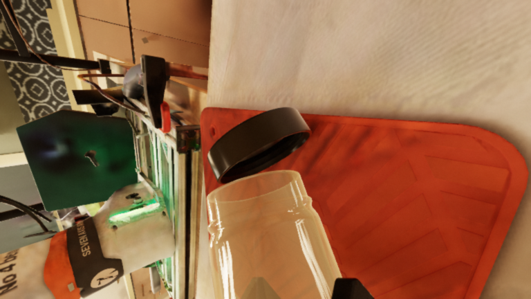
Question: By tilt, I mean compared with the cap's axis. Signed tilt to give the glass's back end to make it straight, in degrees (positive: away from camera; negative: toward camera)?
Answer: +9.6°
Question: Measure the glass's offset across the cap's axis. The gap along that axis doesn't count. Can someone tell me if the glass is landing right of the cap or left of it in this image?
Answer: It's landing left of it.
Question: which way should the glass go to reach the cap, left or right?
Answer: right
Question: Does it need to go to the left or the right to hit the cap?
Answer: right
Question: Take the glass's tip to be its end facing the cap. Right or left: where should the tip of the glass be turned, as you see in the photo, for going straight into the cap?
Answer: left
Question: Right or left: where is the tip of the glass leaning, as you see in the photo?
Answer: right
